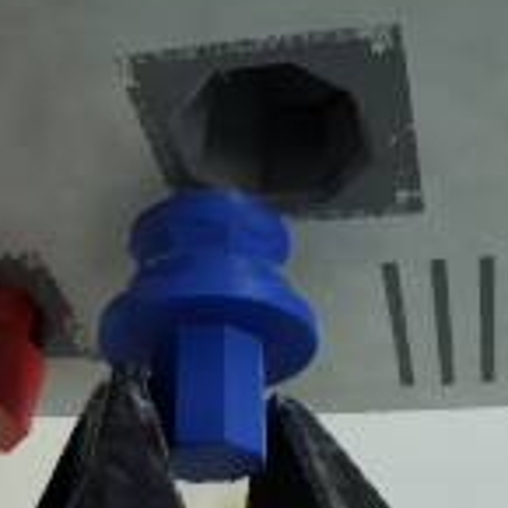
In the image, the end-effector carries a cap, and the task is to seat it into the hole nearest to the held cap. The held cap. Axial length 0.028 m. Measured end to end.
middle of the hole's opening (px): [272, 136]
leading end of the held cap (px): [208, 227]
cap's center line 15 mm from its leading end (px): [208, 346]
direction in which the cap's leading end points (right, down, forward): [-0.02, -0.85, 0.52]
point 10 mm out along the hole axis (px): [264, 207]
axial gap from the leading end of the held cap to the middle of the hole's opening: 4.4 mm
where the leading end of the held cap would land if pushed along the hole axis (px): [213, 198]
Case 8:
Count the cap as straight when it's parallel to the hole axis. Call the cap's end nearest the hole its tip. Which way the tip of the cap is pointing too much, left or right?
It points too much to the left.
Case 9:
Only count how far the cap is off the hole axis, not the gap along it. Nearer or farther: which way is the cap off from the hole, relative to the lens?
Farther
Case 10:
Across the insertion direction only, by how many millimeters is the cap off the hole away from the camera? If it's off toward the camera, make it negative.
+11.1 mm
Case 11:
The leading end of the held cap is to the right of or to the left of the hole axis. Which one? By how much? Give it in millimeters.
5.5 mm left
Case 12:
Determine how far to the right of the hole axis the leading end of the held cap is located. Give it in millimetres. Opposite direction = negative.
-5.5
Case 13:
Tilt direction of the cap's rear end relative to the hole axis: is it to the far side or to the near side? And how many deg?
4° to the far side
